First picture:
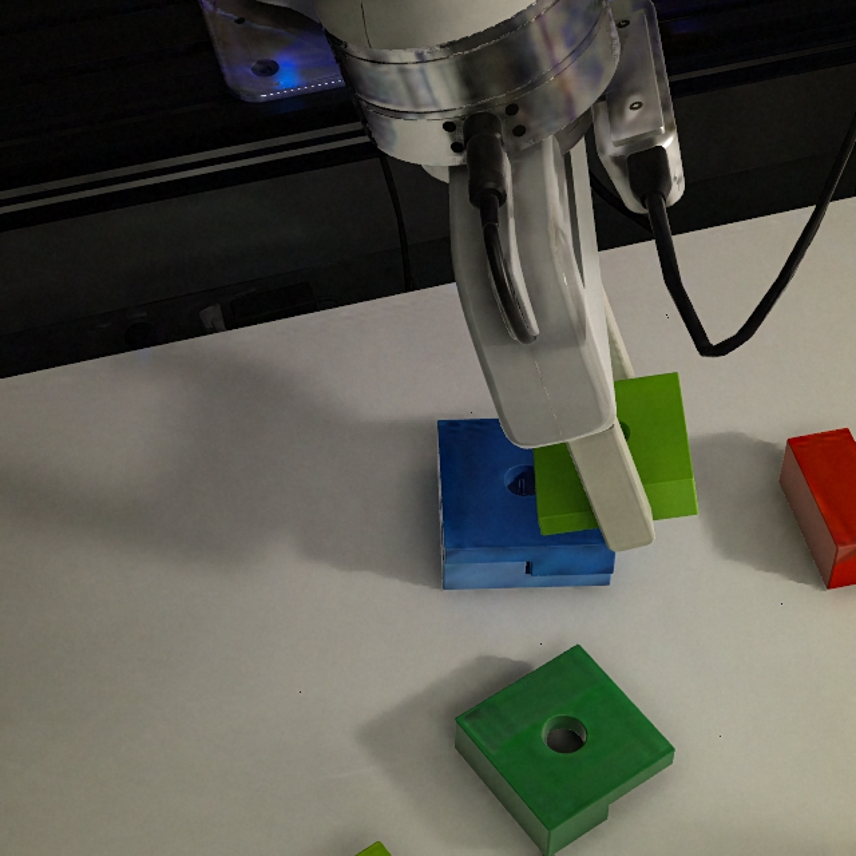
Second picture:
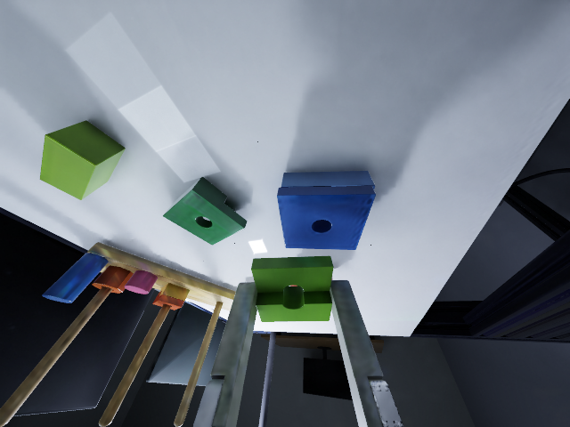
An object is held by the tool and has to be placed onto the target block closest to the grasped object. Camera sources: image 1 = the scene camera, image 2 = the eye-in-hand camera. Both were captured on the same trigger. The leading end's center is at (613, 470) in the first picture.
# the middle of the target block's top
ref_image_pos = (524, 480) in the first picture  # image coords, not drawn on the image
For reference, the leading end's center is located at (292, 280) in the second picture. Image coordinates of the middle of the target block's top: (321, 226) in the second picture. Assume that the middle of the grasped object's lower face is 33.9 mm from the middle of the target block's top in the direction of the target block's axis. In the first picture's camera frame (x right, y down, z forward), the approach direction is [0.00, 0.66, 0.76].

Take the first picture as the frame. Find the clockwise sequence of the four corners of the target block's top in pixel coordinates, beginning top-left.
(436, 419), (601, 413), (618, 544), (443, 550)

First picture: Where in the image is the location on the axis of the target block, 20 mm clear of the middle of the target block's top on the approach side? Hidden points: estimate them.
(526, 448)

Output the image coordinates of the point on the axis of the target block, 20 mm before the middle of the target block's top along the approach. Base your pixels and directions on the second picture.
(323, 246)

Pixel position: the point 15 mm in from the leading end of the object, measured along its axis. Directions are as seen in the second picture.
(293, 297)

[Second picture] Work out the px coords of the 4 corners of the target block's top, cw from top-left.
(276, 195), (377, 193), (356, 250), (284, 248)

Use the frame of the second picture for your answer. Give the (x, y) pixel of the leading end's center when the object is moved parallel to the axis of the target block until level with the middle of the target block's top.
(294, 247)

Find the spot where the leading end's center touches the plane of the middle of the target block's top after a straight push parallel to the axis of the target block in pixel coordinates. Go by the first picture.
(608, 524)

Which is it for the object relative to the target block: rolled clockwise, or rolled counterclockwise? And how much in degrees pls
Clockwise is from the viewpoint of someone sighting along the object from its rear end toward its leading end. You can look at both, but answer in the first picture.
clockwise, 1°

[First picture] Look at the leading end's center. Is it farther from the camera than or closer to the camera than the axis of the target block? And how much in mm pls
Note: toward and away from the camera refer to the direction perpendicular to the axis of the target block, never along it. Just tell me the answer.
closer, 19.6 mm

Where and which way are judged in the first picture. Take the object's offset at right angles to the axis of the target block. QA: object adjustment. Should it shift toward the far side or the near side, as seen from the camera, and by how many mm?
Far side, 19.6 mm

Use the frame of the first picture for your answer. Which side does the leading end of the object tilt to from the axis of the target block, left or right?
right

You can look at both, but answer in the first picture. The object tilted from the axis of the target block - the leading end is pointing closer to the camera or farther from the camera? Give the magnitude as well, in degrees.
closer, 4°

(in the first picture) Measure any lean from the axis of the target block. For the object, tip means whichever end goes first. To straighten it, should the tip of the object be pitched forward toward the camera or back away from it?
The tip should be pitched back away from the camera.

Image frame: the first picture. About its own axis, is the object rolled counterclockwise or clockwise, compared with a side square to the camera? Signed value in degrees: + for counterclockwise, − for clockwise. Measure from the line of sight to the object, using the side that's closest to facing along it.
-3

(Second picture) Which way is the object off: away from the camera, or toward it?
away

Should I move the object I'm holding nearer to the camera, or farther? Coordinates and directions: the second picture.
I should move it nearer.
